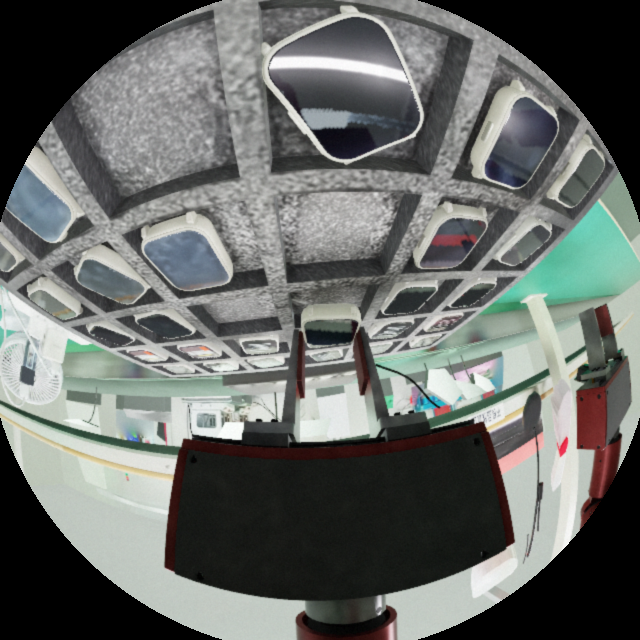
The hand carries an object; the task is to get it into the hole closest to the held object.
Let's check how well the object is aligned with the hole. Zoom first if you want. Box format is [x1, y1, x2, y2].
[220, 210, 410, 400]
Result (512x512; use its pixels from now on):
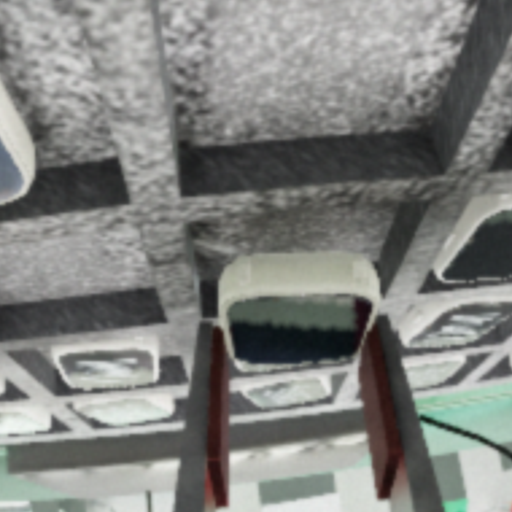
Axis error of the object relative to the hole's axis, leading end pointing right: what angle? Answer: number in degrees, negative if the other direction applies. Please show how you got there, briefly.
Leading end at (295, 290)
10 mm back along its center line: (297, 325)
If it were straight, that would be at (301, 326)
The difference has a component of 3.7 px left
At about 3.92 px/mm, that's 3.7 / 3.92 = 0.9 mm
Its rear end leans asin(0.9 / 10) = 5° that way, so its leading end points right
Answer: 5
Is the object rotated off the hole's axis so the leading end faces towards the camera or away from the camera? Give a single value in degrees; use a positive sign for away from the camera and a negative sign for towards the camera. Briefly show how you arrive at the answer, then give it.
If it were straight, the object would be seen about 66° from end-on
It's seen about 64° from end-on
Its rear end leans 66 - 64 = 2° towards the camera, so its leading end points away from the camera
Answer: 2
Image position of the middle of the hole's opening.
(301, 266)
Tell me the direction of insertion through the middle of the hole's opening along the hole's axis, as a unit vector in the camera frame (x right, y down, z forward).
[-0.13, -0.91, 0.40]
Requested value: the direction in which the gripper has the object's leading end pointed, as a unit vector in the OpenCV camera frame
[-0.03, -0.90, 0.44]
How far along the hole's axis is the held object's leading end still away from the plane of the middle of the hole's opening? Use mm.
7.0 mm
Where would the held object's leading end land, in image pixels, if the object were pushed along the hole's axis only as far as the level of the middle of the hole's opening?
(291, 266)
